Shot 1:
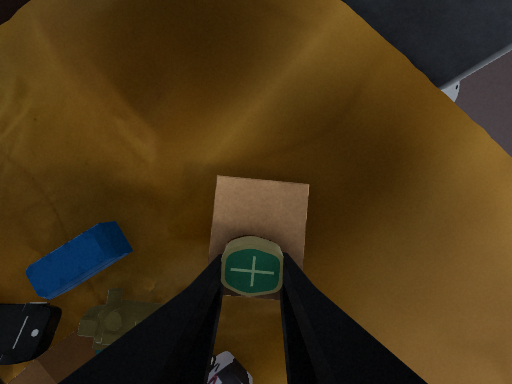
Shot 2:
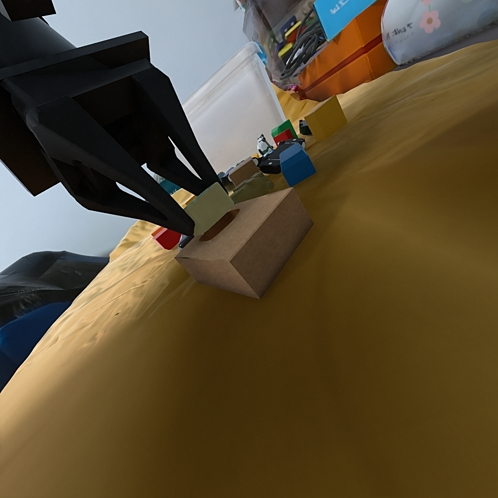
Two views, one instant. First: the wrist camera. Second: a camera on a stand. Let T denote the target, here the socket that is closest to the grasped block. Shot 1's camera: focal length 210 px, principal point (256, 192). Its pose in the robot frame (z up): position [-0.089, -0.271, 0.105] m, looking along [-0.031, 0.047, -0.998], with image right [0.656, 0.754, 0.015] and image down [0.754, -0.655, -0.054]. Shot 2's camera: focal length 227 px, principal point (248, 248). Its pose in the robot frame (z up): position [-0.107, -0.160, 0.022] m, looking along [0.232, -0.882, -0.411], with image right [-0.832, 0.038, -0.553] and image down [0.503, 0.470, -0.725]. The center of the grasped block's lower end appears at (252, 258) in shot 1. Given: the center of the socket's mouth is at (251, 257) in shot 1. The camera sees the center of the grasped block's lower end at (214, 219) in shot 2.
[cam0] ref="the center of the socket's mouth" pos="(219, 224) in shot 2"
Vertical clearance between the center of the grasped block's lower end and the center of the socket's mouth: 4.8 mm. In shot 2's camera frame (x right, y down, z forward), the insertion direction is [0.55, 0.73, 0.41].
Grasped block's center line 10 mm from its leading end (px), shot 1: (252, 266)
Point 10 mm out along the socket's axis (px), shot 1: (251, 262)
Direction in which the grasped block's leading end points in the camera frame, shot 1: [-0.01, -0.03, 1.00]
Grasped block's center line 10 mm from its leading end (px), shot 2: (203, 206)
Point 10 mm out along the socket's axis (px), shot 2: (209, 211)
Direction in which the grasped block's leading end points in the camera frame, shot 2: [0.60, 0.72, 0.34]
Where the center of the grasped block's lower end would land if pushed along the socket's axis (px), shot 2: (219, 225)
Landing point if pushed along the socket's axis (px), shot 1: (252, 256)
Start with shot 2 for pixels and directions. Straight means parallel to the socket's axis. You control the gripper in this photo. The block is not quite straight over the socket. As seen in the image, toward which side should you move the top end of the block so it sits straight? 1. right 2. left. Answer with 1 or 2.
1
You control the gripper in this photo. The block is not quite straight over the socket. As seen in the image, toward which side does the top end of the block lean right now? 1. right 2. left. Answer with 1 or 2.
2
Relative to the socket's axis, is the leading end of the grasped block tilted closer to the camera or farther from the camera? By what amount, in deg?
4.5° closer
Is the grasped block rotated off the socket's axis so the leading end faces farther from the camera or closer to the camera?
Closer
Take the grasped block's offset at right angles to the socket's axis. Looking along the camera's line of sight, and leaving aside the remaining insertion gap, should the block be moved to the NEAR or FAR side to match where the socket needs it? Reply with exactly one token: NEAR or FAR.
FAR
